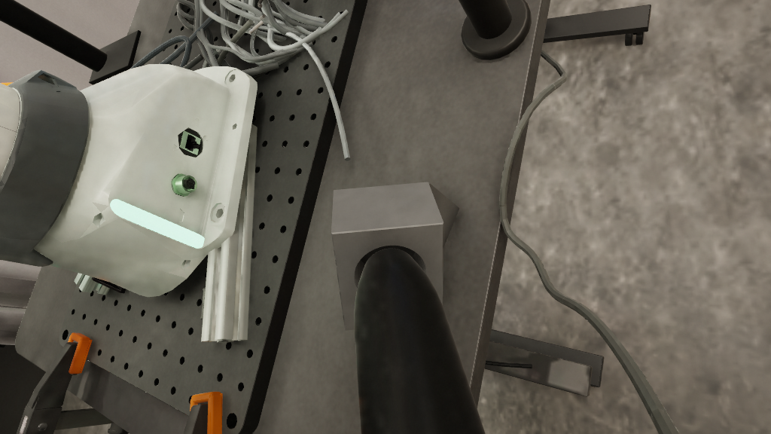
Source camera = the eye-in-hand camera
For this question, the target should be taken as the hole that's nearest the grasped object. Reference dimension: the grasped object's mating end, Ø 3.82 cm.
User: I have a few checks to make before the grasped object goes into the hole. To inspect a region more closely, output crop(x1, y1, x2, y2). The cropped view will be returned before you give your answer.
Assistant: crop(210, 44, 600, 434)
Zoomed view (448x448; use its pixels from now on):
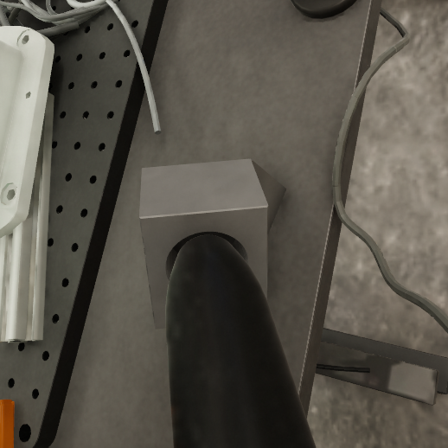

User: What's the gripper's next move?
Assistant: Move the grasped object 15 mm away from the camera. Then slide it straight in.

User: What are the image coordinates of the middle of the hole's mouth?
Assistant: [207, 266]

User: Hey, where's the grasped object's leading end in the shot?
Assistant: [205, 256]

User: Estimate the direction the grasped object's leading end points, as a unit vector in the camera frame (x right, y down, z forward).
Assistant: [-0.11, -0.52, 0.85]

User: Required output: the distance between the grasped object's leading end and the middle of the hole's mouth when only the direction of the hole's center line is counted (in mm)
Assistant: 12 mm

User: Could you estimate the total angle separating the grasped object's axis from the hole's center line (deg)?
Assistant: 2°
